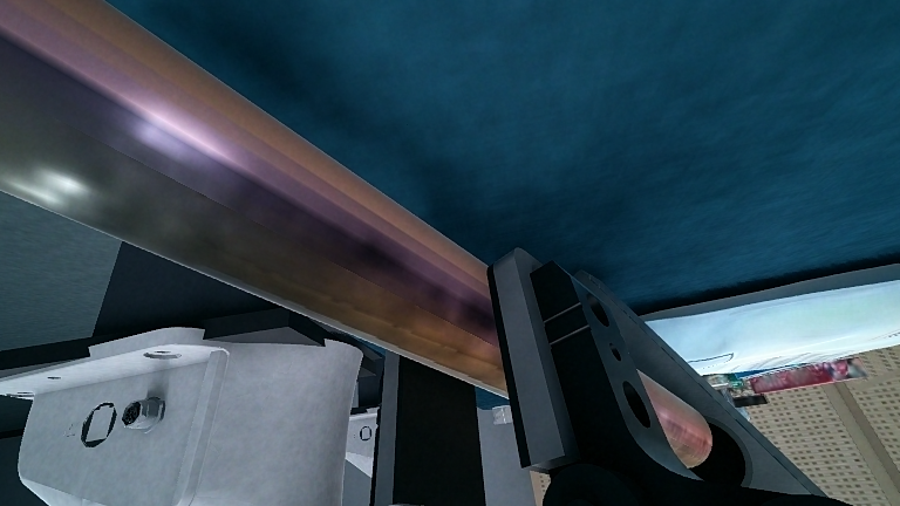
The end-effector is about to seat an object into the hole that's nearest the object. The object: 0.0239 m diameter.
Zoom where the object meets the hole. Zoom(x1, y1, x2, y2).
zoom(580, 290, 770, 480)
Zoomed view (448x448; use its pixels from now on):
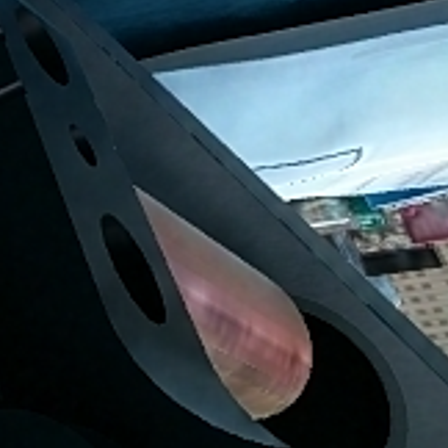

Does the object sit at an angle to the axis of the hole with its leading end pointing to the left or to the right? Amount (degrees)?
5° right

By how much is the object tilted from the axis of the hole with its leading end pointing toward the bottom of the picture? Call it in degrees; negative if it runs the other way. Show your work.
Leading end at (232, 340)
10 mm back along its center line: (209, 327)
If it were straight, that would be at (218, 344)
The difference has a component of 16.9 px toward the top of the picture
At about 7.04 px/mm, that's 16.9 / 7.04 = 2.4 mm
Its tail end leans asin(2.4 / 10) = 14° that way, so its leading end points toward the bottom of the picture
Answer: 14

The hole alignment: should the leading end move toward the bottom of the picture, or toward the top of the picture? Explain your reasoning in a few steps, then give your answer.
Leading end at (232, 340), hole at (290, 391)
Gap along the axis ≈ 6.8 mm
Pushed straight in, it lands at (240, 337)
Its miss has a component of 52.1 px toward the top of the picture
Scale that way ≈ 6.75 px/mm
Offset = 52.1 / 6.75 = 7.7 mm
Answer: Down

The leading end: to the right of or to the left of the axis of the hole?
Left

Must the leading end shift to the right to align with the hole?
Yes

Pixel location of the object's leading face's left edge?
(158, 337)

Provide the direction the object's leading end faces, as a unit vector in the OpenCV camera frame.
[0.70, 0.47, 0.54]

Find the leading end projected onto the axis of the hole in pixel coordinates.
(283, 396)
